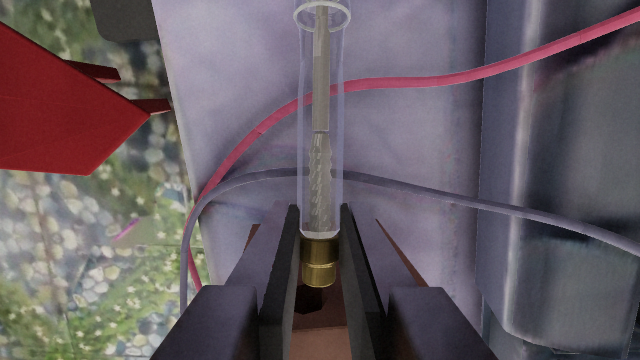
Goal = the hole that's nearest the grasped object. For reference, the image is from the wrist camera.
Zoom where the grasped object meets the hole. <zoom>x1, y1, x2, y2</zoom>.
<zoom>200, 110, 450, 360</zoom>
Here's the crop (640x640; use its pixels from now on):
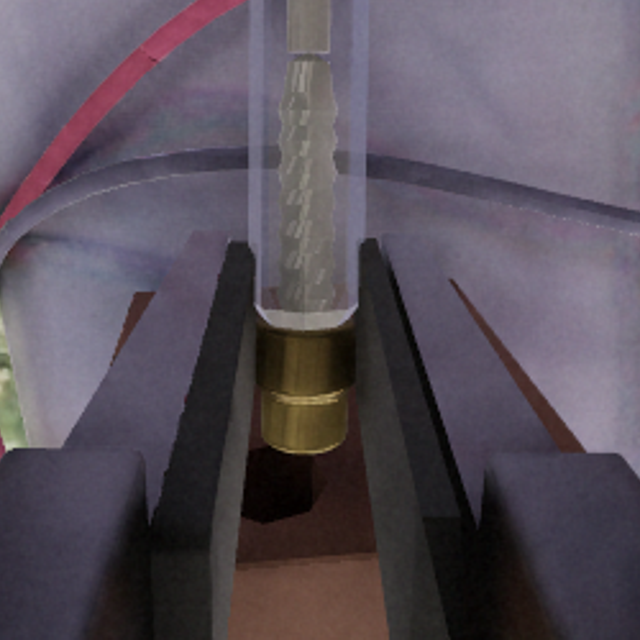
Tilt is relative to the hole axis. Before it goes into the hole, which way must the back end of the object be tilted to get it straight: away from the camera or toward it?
The back end must be tilted 10° toward the camera.
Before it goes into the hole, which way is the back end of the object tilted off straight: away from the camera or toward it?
The back end is tilted 10° away from the camera.
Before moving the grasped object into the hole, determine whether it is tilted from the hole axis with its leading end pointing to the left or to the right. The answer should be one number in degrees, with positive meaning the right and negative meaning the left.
-1
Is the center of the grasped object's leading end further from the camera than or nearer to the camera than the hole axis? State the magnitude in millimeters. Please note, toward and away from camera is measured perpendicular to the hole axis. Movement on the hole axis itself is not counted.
4.8 mm nearer
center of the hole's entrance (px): (269, 481)
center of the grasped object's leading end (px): (303, 440)
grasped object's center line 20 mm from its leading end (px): (305, 256)
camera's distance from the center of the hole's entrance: 8.9 cm
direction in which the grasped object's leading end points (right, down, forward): [-0.01, 1.00, 0.07]
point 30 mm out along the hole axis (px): (264, 238)
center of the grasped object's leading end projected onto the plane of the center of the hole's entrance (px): (304, 509)
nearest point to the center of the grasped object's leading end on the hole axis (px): (268, 415)
